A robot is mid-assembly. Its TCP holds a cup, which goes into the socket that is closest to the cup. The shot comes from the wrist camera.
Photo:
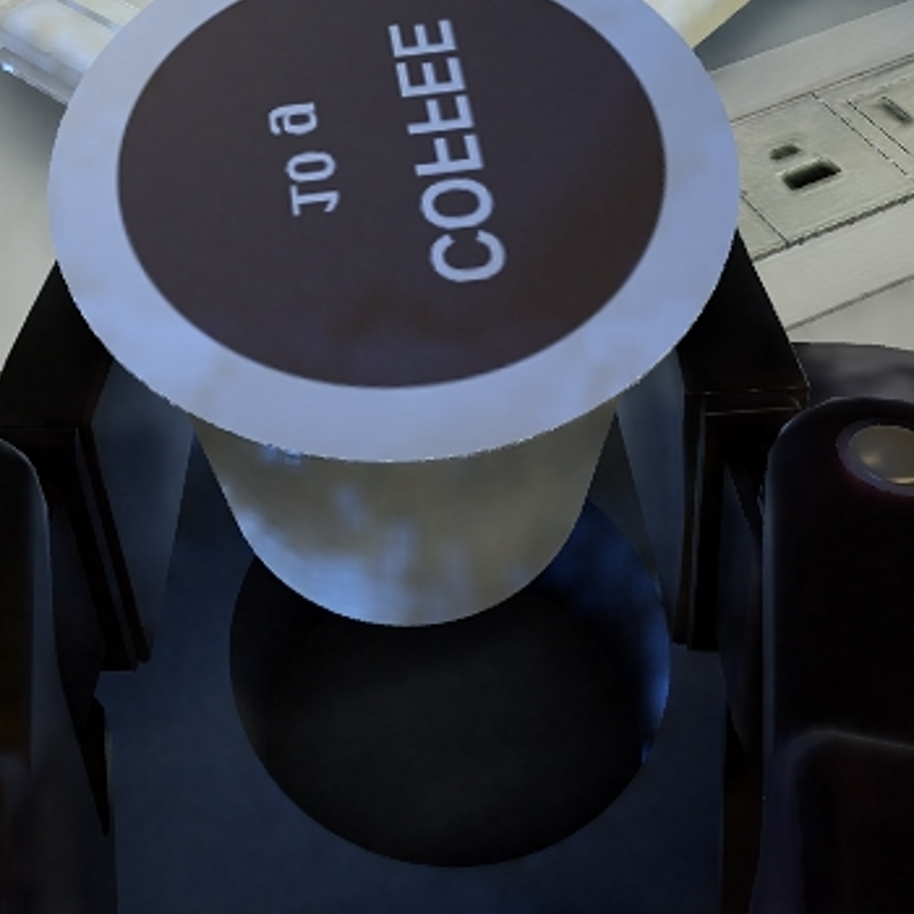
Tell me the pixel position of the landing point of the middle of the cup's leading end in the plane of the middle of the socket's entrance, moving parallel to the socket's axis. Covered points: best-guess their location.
[411, 514]
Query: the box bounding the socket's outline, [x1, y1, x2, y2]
[229, 450, 669, 867]
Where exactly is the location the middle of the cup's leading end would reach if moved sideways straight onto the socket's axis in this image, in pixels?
[442, 570]
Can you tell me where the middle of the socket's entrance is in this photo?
[445, 632]
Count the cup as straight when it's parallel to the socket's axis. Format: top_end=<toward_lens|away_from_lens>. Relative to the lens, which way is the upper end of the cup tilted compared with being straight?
top_end=toward_lens
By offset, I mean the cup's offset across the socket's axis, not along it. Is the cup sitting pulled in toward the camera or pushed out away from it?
Pushed out away from the camera, 14.1 mm.
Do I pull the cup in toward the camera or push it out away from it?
Pull it in toward the camera, 14.1 mm.
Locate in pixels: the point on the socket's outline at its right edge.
[667, 619]
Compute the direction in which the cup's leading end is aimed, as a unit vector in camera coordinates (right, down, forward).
[0.06, 0.56, 0.83]
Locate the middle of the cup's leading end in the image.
[405, 448]
